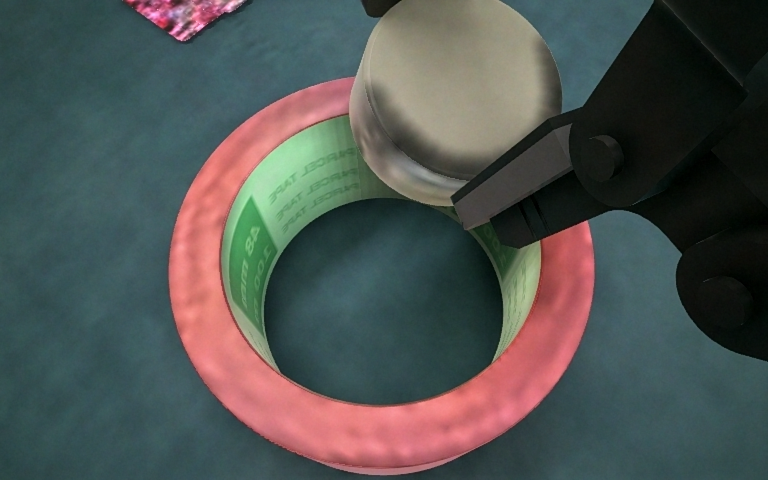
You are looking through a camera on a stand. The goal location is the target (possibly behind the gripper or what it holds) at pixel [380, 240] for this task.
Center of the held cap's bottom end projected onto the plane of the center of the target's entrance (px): [433, 162]
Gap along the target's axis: 17.8 mm
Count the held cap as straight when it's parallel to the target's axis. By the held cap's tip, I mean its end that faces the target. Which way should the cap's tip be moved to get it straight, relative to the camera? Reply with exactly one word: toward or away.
toward
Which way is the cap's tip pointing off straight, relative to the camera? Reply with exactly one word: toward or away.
away
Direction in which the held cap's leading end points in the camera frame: [-0.21, 0.21, 0.95]
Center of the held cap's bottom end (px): [438, 119]
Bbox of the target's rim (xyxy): [219, 109, 542, 406]
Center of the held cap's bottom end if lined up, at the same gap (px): [379, 204]
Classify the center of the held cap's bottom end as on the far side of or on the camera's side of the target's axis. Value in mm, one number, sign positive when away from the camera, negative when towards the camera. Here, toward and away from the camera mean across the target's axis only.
+22.1
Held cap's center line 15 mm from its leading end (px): [462, 87]
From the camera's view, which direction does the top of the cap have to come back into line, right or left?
Left
